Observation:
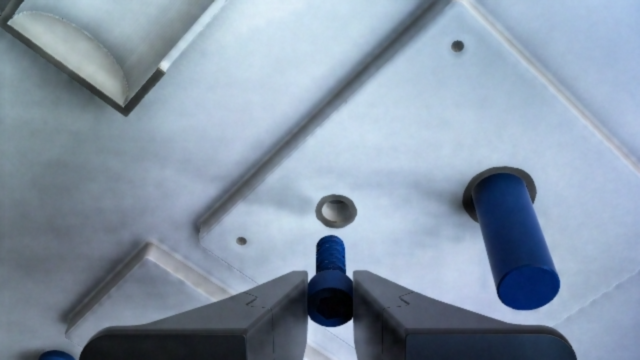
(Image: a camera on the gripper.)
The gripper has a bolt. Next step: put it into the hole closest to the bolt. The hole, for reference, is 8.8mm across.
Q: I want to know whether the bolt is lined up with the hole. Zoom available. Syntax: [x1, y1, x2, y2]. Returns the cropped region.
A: [240, 160, 420, 340]
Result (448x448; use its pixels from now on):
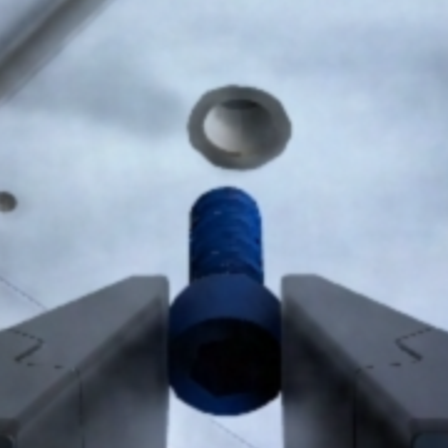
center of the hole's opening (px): (239, 128)
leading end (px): (225, 217)
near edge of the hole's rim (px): (239, 99)
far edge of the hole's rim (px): (239, 157)
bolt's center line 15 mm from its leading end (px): (225, 292)
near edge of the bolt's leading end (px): (225, 186)
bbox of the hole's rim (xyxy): [203, 99, 275, 156]
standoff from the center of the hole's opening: 16.6 mm
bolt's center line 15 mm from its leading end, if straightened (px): (225, 304)
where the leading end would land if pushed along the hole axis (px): (225, 131)
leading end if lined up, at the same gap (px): (239, 214)
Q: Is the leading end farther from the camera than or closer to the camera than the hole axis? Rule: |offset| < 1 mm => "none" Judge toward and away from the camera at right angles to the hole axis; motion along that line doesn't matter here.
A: none
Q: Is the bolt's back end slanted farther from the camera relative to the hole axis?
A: no
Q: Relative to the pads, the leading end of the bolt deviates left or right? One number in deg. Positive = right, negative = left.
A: 0
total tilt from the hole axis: 7°
